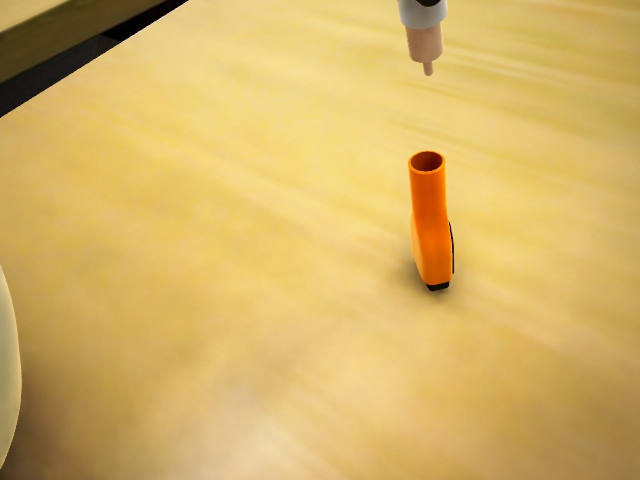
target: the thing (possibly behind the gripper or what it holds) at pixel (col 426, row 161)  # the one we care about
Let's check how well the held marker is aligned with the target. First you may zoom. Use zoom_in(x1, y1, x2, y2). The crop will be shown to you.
zoom_in(270, 0, 520, 250)
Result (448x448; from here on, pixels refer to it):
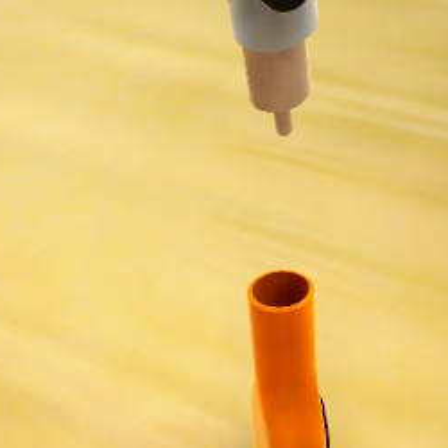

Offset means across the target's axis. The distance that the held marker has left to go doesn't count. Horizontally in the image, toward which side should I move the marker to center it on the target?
The left.

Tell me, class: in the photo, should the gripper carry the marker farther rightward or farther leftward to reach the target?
It should carry it farther leftward.

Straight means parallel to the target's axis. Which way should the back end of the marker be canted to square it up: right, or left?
It should be canted right.

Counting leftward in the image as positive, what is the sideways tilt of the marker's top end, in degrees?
4°

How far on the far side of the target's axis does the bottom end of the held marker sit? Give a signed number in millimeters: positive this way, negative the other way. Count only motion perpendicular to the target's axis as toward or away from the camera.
-2.9

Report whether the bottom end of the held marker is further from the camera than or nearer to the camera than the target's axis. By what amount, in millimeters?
nearer, 2.9 mm

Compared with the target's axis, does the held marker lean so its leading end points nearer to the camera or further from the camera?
further
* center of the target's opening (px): [280, 289]
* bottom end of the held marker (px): [285, 134]
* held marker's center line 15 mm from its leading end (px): [272, 42]
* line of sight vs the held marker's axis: 48°
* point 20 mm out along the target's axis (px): [274, 180]
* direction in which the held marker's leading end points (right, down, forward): [0.25, 0.53, 0.81]
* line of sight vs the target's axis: 51°
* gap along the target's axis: 29.0 mm
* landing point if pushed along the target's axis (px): [292, 300]
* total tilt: 11°
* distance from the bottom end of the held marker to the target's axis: 3.4 mm
